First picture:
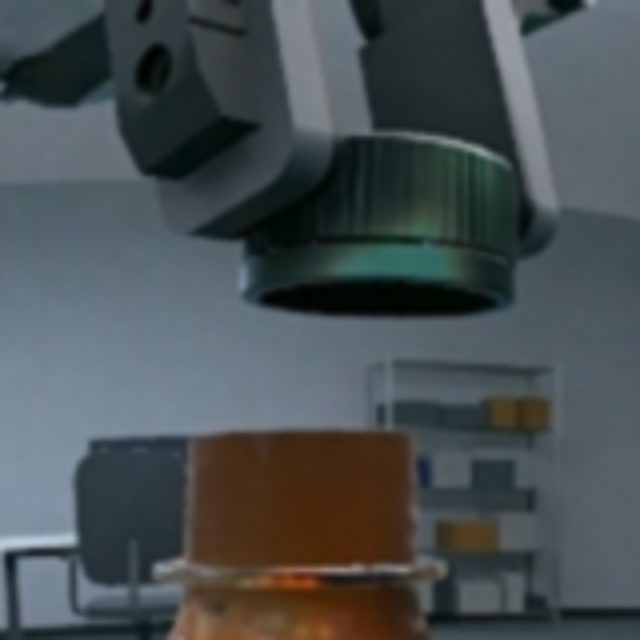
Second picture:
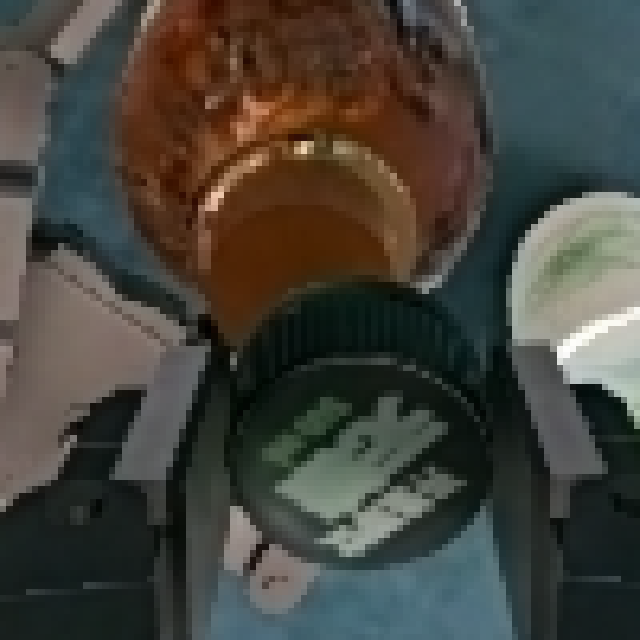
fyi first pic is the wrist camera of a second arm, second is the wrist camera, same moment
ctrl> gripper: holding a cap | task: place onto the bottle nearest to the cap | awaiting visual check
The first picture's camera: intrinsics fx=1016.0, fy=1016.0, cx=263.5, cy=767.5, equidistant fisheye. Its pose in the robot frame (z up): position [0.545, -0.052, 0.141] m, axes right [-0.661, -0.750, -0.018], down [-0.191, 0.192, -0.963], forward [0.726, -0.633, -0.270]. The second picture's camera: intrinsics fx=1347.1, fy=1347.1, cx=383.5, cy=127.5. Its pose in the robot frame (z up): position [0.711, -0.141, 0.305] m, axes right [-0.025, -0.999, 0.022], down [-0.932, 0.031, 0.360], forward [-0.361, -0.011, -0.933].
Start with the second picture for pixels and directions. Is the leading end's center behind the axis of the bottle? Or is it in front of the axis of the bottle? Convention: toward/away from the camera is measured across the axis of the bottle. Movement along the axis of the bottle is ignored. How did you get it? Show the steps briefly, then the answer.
The second picture: leading end at (358, 385), bottle at (300, 290)
The first picture: leading end at (378, 300), bottle at (302, 436)
Let g be the gap along the axis, d the offset away from the second picture's camera, and s the offset to the right in the second picture
s ≈ 7.7 mm
In the second picture it looks 11.0 mm out along the axis: 0.47 g + 0.88 d - 0.04 s = 11.0
In the first picture it looks 15.7 mm out along the axis: 1.0 g + 0.04 d - 0.03 s = 15.7
Solving: g = 15.8 mm, d = 4.4 mm
Final answer: Behind
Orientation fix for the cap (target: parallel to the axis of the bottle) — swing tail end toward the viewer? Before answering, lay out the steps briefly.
If it were straight, the cap would be seen about 32° from end-on
It's seen about 34° from end-on
Its tail end leans 34 - 32 = 2° away from the viewer, so its leading end points toward the viewer
Final answer: Yes
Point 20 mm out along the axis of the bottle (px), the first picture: (299, 262)
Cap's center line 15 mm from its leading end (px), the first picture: (378, 176)
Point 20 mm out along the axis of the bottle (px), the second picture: (294, 370)
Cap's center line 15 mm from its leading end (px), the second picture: (358, 462)
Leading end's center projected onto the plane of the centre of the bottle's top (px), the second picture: (358, 321)
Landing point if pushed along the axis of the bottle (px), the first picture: (380, 436)
